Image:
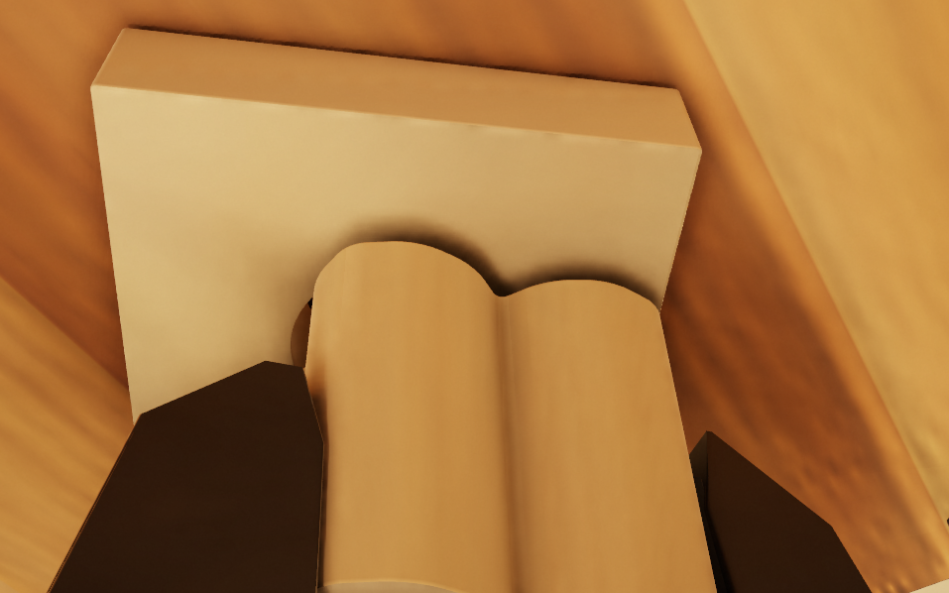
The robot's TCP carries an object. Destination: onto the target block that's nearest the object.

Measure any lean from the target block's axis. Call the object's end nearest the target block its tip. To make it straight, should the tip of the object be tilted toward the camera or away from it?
The tip should be tilted 8° away from the camera.
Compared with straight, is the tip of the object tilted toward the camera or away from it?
The tip is tilted 8° toward the camera.
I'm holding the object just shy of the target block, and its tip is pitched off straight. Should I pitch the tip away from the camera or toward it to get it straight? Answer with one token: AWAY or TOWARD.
AWAY
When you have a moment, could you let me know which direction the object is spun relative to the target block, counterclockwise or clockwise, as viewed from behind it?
Clockwise
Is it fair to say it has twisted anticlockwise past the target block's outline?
No
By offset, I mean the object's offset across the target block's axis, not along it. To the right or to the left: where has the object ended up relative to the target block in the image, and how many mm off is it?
To the right, 5.9 mm
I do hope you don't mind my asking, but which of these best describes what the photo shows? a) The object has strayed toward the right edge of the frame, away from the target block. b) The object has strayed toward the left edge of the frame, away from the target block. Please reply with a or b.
a
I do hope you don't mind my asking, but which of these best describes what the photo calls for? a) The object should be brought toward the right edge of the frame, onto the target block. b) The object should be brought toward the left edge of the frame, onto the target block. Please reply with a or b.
b
